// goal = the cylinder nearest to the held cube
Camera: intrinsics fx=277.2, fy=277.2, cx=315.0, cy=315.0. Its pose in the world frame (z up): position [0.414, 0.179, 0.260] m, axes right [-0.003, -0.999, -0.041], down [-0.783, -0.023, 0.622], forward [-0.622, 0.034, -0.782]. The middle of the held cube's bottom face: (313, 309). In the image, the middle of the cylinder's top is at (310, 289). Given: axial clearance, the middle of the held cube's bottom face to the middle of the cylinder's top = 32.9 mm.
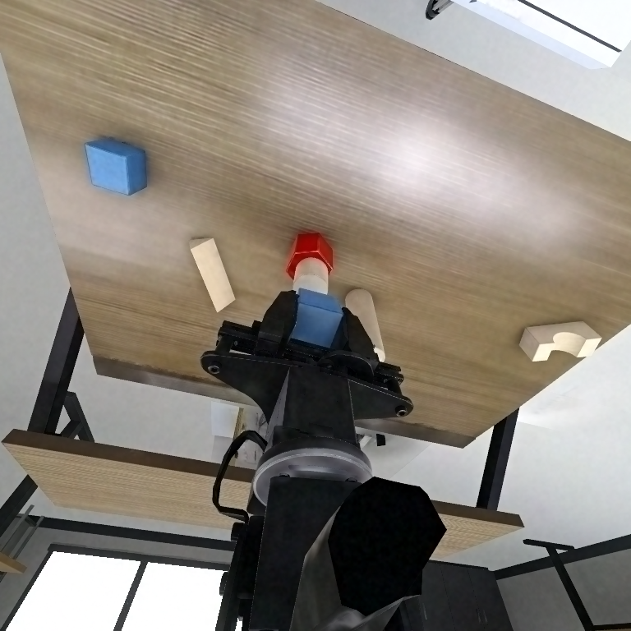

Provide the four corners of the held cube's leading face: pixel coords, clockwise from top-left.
(298, 286), (338, 297), (326, 331), (288, 321)

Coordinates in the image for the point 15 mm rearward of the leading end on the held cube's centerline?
(313, 318)

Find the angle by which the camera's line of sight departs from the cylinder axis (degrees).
33

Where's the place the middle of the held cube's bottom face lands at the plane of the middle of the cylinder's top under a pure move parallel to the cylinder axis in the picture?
(315, 284)

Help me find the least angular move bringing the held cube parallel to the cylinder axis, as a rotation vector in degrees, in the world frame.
[-5, -14, 0]

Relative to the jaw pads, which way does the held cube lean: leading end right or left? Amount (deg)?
0°

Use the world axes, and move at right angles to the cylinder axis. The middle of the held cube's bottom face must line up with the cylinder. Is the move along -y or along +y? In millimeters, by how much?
4 mm +y

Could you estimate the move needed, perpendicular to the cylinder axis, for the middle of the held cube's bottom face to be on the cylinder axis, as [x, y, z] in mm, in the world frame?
[-4.8, 4.0, 0.0]

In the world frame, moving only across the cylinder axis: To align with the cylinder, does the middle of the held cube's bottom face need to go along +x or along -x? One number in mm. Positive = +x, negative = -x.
-5

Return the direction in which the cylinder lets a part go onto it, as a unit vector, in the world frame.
[0.00, 0.00, -1.00]

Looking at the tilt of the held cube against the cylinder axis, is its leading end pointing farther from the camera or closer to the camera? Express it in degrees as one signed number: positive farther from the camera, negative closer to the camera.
15

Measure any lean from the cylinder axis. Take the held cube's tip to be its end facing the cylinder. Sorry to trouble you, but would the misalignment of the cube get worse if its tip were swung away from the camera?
Yes

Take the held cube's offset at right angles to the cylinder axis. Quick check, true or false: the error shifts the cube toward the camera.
True

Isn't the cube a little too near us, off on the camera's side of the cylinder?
Yes
